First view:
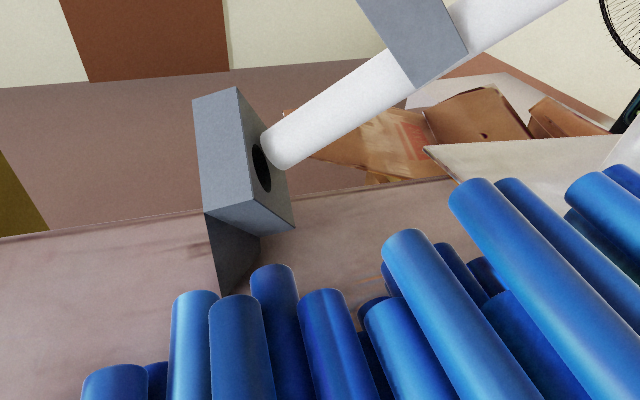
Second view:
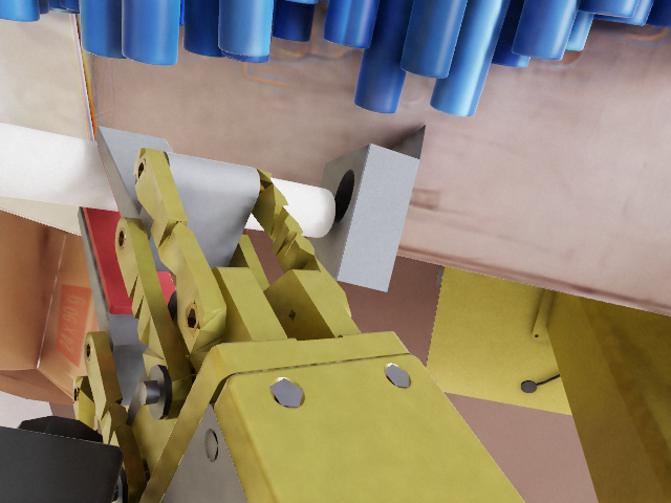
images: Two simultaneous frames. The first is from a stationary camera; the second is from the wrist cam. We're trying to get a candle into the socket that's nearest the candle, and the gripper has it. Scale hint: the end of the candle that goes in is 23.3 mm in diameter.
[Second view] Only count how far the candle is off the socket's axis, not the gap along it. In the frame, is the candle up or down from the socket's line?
It's down from the line in the frame.
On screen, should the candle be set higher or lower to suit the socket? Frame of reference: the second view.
higher
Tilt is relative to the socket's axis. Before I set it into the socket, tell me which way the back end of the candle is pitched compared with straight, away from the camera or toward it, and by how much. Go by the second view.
Toward the camera by 20°
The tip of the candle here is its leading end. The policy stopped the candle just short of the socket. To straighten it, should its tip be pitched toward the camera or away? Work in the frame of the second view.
Its tip should be pitched toward the camera.
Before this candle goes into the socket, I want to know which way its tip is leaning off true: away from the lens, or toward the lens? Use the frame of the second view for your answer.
Away from the lens
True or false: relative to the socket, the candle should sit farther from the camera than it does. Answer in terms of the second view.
False
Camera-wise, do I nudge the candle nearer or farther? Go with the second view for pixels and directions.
nearer
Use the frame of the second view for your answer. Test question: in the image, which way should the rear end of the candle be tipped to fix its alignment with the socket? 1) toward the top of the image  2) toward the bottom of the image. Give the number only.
1
